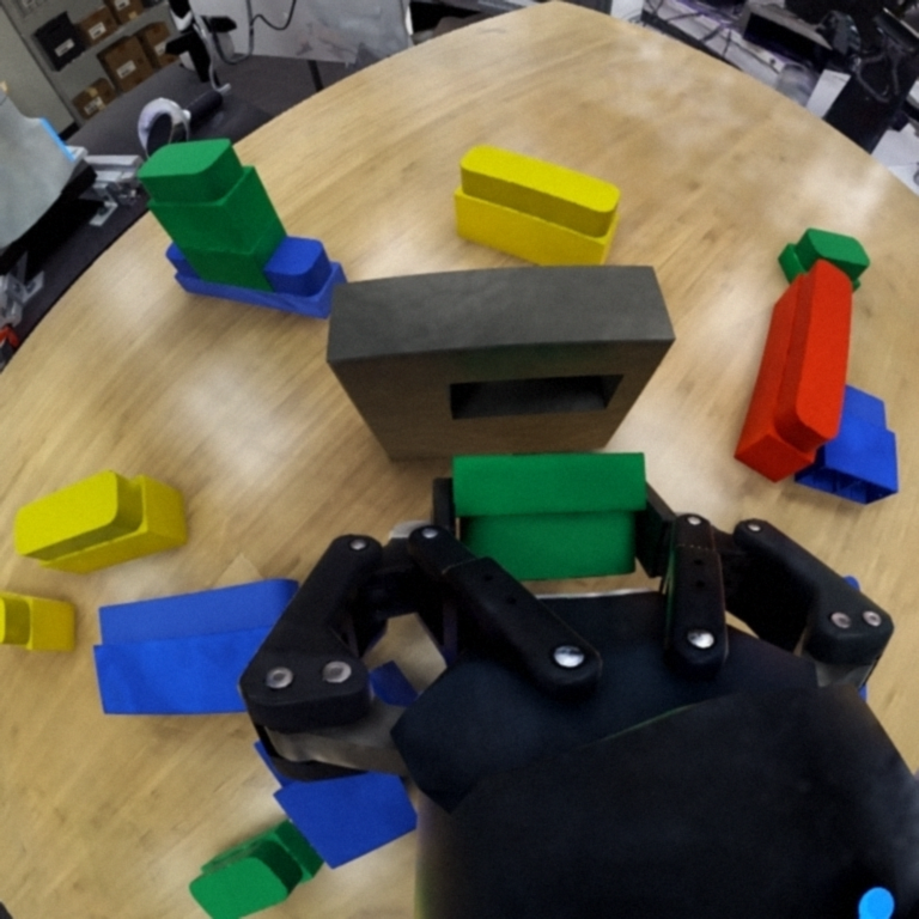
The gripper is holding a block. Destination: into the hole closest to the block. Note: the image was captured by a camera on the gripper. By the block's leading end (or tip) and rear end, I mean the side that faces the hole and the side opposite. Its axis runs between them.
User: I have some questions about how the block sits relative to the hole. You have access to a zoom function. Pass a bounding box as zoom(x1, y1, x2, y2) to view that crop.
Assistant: zoom(400, 280, 740, 620)
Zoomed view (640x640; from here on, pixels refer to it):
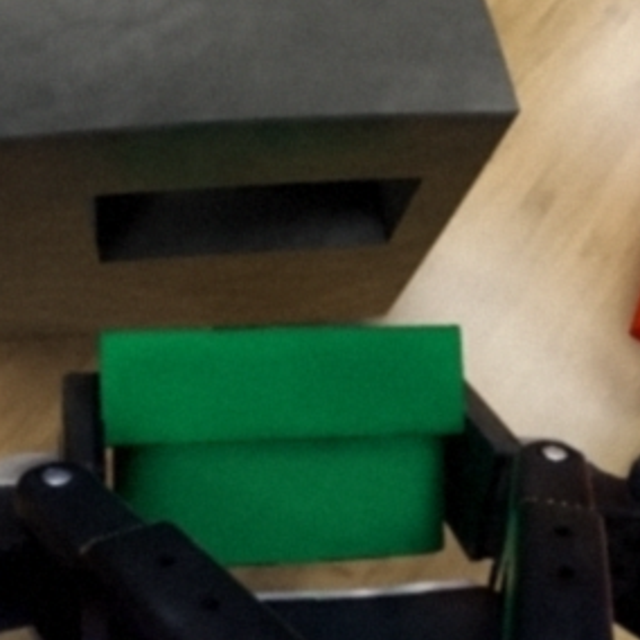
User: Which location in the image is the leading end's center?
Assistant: (272, 339)
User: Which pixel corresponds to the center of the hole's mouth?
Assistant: (252, 221)
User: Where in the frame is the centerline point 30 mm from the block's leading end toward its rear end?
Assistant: (277, 503)
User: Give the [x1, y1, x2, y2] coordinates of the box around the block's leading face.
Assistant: [99, 324, 462, 353]
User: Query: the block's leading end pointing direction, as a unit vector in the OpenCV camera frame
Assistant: [-0.02, -0.99, 0.13]
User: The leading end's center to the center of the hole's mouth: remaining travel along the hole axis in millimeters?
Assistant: 27 mm
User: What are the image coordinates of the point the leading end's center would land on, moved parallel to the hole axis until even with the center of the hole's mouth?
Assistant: (256, 209)
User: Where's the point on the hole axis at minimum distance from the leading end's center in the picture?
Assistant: (266, 348)
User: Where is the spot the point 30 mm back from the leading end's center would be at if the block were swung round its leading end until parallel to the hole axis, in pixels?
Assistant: (288, 501)
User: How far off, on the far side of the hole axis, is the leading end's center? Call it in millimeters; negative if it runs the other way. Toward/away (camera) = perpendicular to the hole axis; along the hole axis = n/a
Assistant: -5
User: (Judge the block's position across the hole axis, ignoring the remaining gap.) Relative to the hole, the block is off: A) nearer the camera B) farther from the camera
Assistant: A
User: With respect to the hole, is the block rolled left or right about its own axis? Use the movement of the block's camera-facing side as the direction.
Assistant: Right
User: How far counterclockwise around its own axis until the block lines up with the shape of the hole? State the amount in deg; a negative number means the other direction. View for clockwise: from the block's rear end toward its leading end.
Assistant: 3
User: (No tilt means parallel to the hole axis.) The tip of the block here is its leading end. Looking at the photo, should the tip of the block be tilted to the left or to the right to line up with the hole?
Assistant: To the left.
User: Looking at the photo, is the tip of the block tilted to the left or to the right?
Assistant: To the right.
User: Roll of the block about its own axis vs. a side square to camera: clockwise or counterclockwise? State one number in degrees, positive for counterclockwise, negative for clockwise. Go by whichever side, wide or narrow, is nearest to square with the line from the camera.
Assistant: -10
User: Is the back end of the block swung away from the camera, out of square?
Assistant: Yes
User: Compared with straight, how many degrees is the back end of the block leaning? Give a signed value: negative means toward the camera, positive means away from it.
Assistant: +10°
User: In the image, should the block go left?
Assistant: Yes
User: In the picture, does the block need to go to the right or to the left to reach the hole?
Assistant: It needs to go to the left.
